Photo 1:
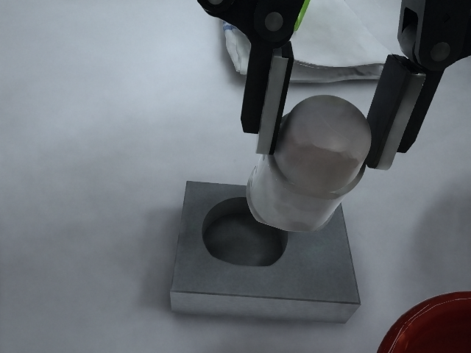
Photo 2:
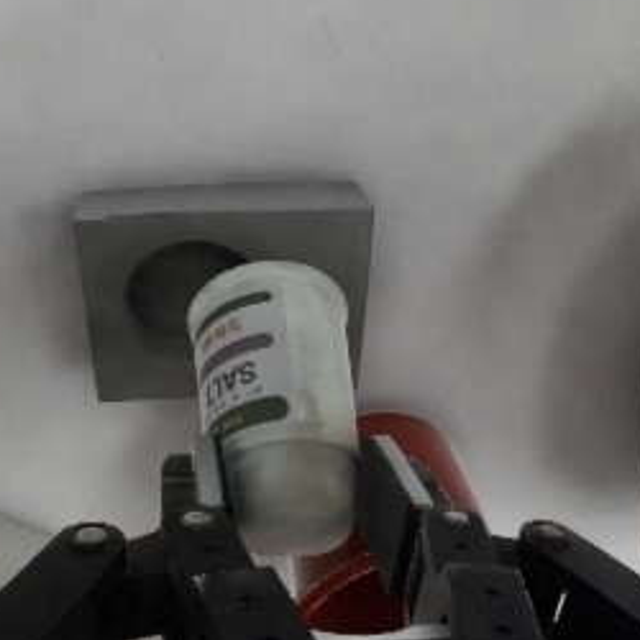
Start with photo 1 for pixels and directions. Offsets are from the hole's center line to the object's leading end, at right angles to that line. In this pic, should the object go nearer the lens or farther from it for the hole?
Nearer

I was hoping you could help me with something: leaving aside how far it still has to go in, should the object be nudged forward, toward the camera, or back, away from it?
forward

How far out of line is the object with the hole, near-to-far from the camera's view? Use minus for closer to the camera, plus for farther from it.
+13.2 mm

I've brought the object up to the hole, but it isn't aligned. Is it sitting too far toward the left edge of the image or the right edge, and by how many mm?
The right edge, 17.5 mm

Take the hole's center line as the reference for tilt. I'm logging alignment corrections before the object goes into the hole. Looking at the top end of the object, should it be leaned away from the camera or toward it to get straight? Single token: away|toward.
away

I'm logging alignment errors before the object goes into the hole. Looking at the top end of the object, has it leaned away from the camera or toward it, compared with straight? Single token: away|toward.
toward
